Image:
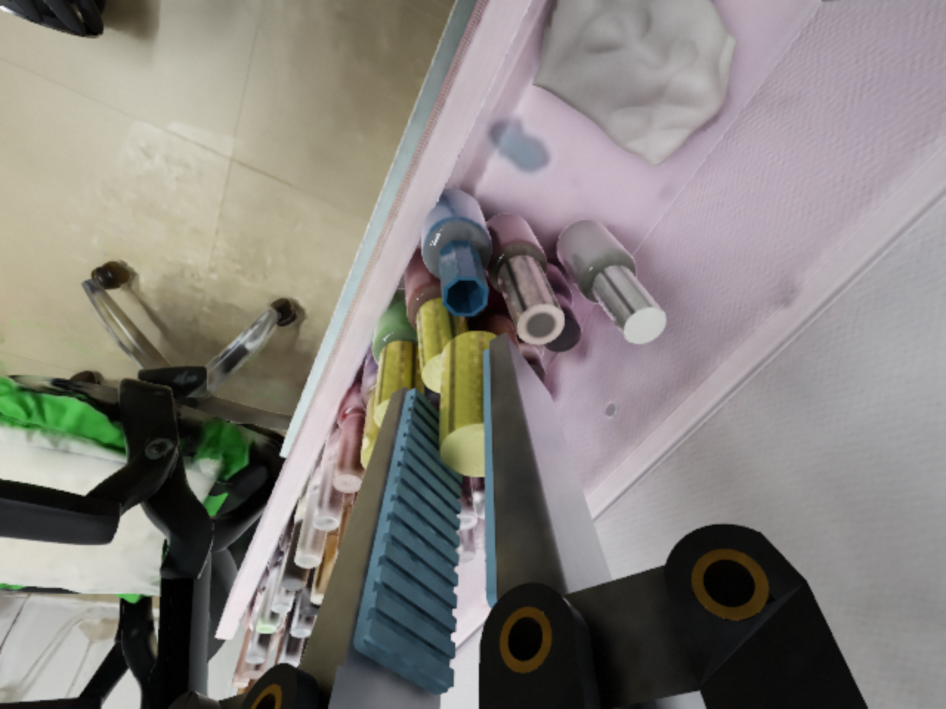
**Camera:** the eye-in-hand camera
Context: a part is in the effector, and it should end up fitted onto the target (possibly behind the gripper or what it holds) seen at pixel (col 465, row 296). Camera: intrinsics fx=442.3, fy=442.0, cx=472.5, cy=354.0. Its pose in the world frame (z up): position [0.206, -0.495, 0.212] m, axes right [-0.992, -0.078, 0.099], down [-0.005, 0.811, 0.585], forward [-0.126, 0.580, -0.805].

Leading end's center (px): [476, 358]
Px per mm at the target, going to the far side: 2.6
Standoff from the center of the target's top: 26 mm
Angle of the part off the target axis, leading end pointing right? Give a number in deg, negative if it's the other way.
4
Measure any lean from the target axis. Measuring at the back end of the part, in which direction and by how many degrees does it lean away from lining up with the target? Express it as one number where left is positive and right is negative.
+4°
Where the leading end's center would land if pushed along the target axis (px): [468, 313]
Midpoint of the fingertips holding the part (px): [471, 403]
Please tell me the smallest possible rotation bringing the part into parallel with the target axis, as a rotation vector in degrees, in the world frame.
[4, -4, 0]
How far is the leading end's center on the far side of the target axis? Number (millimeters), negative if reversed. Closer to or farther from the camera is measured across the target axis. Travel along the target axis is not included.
7
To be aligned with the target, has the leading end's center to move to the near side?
Yes
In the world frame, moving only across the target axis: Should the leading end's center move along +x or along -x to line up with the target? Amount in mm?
+x, 2 mm
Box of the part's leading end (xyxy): [441, 329, 511, 383]
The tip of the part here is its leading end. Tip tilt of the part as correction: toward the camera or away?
As correction, the tip should be tilted 3° away from the camera.
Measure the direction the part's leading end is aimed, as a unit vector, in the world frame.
[-0.06, -0.06, -1.00]
